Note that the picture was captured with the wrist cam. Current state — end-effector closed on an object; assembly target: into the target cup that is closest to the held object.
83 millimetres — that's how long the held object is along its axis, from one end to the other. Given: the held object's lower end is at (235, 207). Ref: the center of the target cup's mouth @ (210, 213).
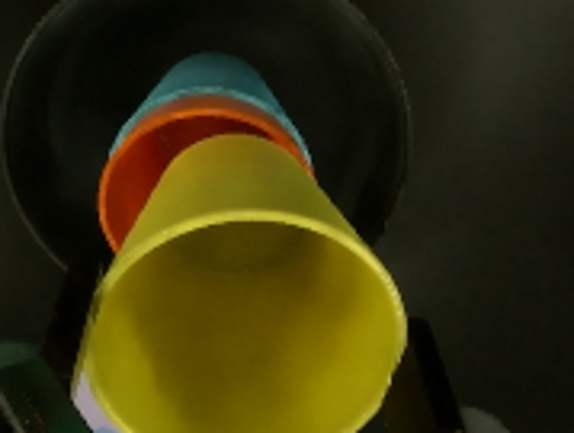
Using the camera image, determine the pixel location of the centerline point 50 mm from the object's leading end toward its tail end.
(242, 283)
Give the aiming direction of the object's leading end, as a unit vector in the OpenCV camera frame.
[-0.11, -0.48, 0.87]
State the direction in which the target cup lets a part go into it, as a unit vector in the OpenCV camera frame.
[-0.08, -0.54, 0.84]
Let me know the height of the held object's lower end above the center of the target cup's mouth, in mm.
5 mm
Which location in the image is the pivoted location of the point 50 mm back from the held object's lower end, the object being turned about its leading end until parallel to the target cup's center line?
(237, 292)
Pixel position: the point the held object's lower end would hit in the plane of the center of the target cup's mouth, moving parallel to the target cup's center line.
(235, 200)
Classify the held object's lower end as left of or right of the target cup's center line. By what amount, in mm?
right, 9 mm
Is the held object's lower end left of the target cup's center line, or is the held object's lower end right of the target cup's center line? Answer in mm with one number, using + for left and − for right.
-9
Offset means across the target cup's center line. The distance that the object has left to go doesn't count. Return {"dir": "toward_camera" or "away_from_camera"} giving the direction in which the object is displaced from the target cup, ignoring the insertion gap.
{"dir": "toward_camera"}
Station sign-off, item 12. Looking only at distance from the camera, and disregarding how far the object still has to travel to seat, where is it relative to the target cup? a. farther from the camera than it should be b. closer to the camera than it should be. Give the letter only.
b
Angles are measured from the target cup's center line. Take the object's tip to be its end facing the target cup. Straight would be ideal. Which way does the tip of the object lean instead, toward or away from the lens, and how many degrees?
Away from the lens, 3°
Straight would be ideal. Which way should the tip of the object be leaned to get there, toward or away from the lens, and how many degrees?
Toward the lens, 3°
